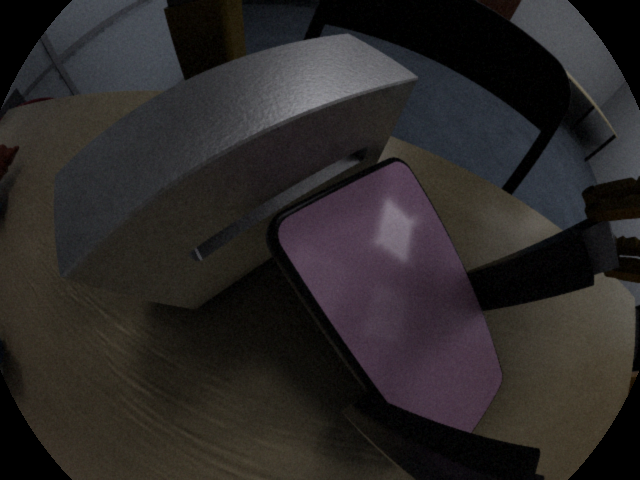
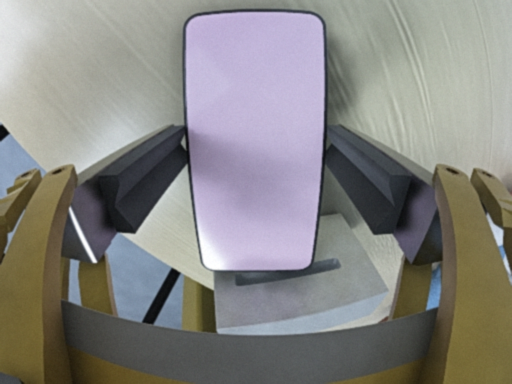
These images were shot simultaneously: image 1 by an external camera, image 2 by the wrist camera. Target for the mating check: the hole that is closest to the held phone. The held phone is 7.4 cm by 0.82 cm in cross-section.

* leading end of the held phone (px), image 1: (341, 181)
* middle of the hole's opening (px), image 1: (287, 197)
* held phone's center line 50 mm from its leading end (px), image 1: (407, 290)
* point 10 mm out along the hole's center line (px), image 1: (304, 219)
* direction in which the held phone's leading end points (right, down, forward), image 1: [-0.53, -0.85, -0.01]
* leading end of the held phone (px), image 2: (257, 269)
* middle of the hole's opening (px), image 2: (290, 272)
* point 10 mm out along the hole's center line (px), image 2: (291, 263)
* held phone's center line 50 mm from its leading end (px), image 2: (256, 200)
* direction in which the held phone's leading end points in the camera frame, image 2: [0.01, 0.94, 0.35]
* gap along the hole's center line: 4 mm
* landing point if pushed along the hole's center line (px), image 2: (257, 273)
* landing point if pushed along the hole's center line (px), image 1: (335, 174)

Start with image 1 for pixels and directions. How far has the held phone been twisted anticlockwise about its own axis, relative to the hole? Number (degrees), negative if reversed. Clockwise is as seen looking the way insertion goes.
-9

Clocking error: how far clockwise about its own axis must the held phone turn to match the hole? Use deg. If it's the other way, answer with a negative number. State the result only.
-9

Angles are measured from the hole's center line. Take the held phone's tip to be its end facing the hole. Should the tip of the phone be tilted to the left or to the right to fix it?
The tip should be tilted to the left.

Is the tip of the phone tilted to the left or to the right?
The tip is tilted to the right.

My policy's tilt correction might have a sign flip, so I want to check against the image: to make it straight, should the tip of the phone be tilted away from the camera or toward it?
The tip should be tilted away from the camera.

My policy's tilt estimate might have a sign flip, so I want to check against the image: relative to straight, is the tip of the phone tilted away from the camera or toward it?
The tip is tilted toward the camera.

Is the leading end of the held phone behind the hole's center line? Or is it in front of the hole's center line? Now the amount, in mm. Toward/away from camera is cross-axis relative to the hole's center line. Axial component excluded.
behind, 12 mm

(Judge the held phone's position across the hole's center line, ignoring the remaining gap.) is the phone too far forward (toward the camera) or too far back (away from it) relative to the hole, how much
too far back, 12 mm

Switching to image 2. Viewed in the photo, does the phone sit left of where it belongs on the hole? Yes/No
Yes

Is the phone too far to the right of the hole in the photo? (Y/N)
N
